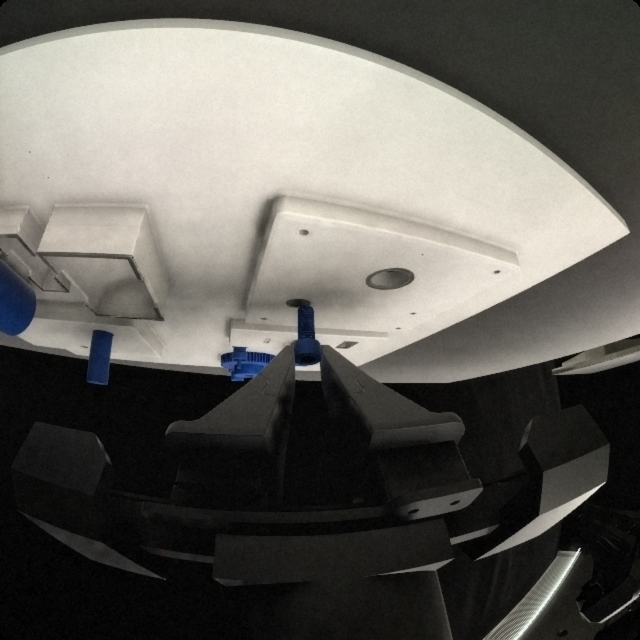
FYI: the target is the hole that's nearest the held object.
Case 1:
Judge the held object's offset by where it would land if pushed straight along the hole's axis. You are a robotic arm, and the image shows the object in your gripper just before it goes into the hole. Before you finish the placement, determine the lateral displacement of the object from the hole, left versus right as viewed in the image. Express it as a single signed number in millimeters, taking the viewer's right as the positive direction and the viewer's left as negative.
+3.7 mm

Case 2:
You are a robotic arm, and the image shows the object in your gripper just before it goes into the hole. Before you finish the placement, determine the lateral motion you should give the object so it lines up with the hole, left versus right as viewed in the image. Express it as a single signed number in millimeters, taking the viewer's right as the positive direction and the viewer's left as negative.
-3.7 mm

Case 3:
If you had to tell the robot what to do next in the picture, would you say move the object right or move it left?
I'd say move it left.

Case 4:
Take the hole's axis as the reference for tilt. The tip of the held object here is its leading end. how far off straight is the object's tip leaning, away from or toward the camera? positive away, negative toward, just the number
+16.5°
